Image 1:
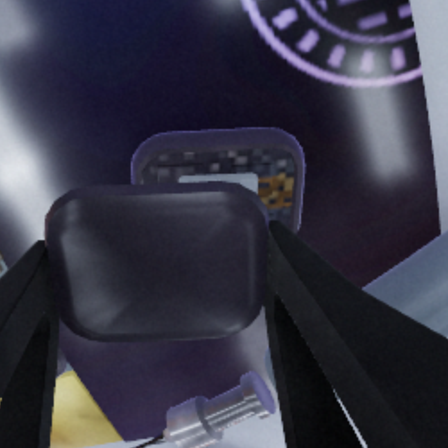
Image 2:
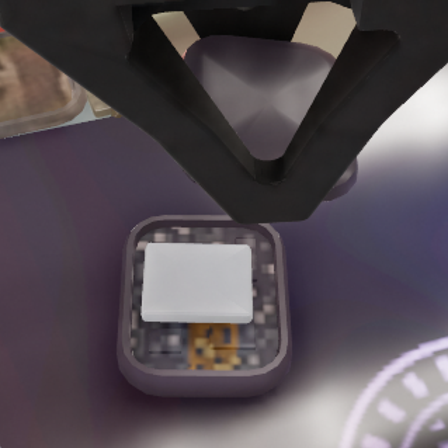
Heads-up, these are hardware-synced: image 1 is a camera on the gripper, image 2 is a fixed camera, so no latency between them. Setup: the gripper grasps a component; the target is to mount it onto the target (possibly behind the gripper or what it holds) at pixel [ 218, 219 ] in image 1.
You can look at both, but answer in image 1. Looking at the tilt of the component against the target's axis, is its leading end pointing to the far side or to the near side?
Far side
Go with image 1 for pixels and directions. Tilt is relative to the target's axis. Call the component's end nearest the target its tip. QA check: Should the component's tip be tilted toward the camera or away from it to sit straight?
The tip should be tilted 6.3° toward the camera.
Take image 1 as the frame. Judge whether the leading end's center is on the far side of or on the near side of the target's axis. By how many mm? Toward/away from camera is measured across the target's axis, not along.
Near side, 14.3 mm
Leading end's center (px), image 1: (158, 264)
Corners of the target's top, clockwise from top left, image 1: (178, 180), (260, 177), (254, 254), (179, 257)
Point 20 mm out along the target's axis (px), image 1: (227, 268)
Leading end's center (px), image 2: (264, 119)
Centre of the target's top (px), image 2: (197, 277)
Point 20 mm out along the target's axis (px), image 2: (198, 220)
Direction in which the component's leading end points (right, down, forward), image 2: [-0.13, 0.59, 0.80]
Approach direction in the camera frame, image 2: [-0.02, 0.60, 0.80]
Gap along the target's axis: 33.6 mm
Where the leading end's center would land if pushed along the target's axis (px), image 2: (254, 223)
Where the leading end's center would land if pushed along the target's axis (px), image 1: (156, 178)
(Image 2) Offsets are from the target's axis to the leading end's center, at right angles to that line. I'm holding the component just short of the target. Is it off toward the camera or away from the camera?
It's off away from the camera.
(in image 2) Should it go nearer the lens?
Yes
